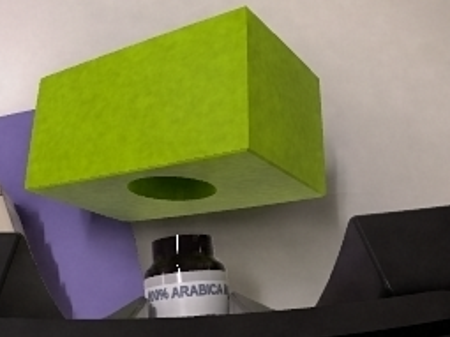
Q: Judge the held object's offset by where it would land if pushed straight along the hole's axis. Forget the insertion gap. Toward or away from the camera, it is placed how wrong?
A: Too much toward the camera

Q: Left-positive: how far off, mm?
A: -3.8 mm

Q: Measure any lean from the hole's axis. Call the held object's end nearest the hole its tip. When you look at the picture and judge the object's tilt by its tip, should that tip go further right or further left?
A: The tip should go further right.
